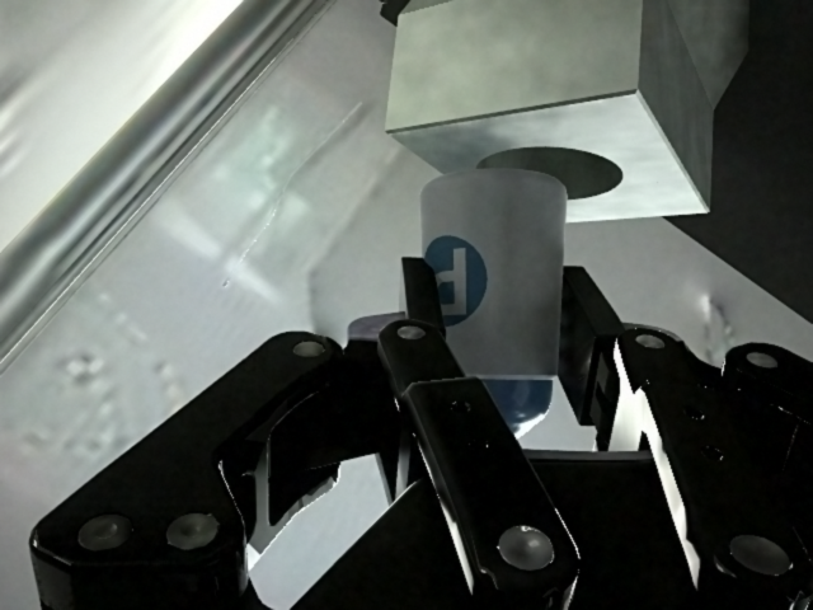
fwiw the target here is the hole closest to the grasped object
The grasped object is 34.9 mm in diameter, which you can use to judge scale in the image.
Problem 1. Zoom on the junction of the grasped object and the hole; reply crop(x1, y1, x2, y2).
crop(280, 40, 710, 470)
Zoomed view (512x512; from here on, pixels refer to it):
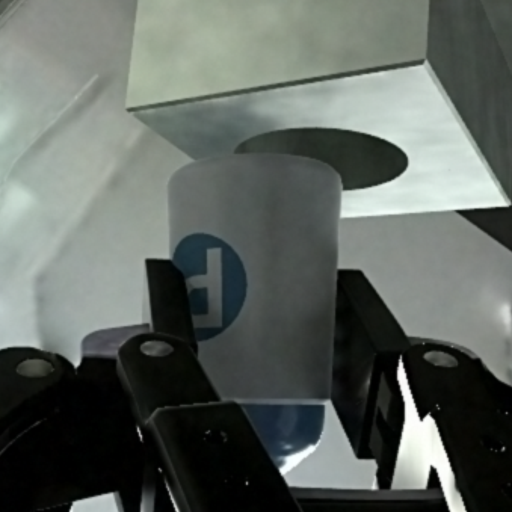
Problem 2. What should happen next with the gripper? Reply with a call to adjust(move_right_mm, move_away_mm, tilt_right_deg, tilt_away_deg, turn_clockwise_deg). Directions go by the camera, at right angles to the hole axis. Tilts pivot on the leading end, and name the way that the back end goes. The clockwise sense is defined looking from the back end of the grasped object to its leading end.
adjust(13.0, 6.2, -5, -5, 0)
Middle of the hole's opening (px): (318, 162)
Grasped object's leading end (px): (253, 173)
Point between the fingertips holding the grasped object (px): (246, 309)
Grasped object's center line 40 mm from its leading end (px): (252, 373)
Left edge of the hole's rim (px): (232, 157)
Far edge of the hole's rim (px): (313, 190)
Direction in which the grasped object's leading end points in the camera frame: [0.01, -1.00, 0.09]
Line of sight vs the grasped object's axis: 75°
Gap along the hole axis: 5.5 mm
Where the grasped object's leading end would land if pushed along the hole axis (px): (255, 147)
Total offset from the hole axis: 14.4 mm
